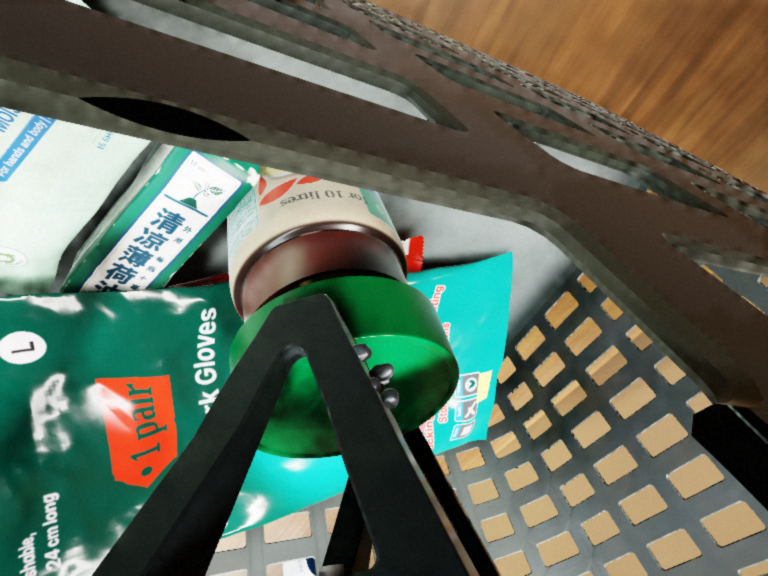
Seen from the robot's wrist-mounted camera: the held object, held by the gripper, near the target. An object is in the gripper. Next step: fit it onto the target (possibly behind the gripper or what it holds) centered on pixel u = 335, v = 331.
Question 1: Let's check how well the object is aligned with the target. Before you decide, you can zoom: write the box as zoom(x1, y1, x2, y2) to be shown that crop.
zoom(200, 150, 580, 530)
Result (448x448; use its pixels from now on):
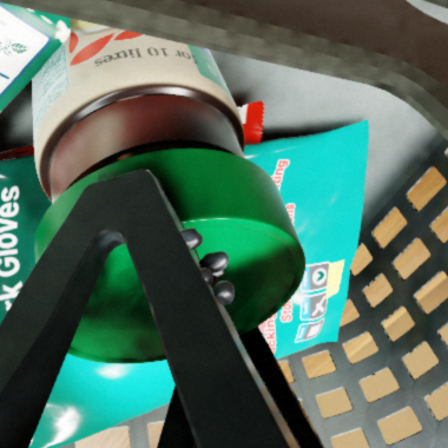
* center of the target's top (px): (159, 213)
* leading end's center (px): (164, 236)
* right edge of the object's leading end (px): (281, 207)
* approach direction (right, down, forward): [-0.27, -0.71, 0.65]
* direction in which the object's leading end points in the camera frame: [-0.25, -0.71, 0.66]
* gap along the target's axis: 10.6 mm
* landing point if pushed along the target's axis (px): (157, 206)

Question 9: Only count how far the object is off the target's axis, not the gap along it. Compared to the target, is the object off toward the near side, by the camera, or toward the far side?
Toward the near side, 3.5 mm.

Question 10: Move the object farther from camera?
Yes

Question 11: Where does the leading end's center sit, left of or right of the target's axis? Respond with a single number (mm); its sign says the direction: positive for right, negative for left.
0.0

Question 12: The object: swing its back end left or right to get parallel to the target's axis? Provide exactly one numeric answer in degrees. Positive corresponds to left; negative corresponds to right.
-1

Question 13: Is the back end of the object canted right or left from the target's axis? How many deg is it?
left, 1°
